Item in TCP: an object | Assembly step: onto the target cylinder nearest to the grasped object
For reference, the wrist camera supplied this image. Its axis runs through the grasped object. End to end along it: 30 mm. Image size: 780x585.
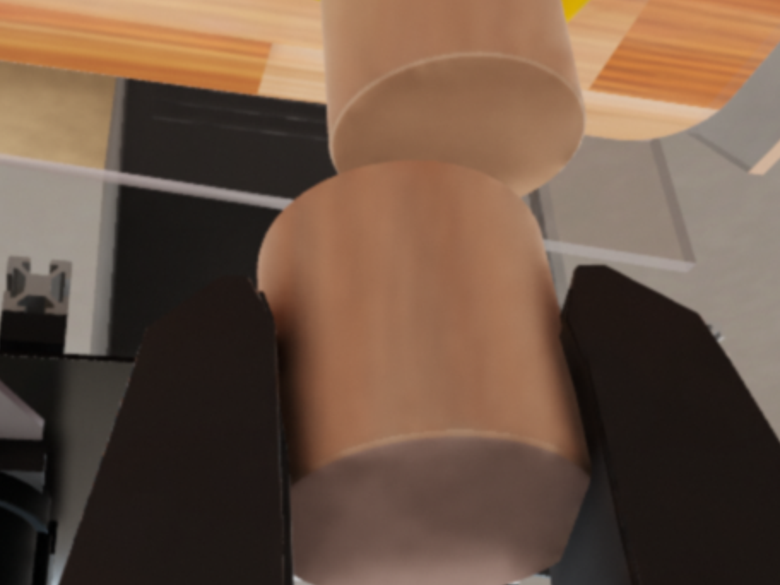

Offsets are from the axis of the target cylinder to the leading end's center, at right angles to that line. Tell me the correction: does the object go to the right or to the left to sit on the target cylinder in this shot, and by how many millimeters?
To the right, 8 millimeters
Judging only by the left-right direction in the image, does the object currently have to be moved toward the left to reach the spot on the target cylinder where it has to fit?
No
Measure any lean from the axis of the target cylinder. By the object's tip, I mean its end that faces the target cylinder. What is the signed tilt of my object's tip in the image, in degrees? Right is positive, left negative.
-2°
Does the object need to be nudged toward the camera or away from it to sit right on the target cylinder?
Away from it
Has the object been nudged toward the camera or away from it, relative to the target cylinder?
Toward it
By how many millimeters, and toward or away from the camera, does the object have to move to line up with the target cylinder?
2 mm away from the camera.
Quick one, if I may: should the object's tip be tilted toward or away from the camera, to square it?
Toward
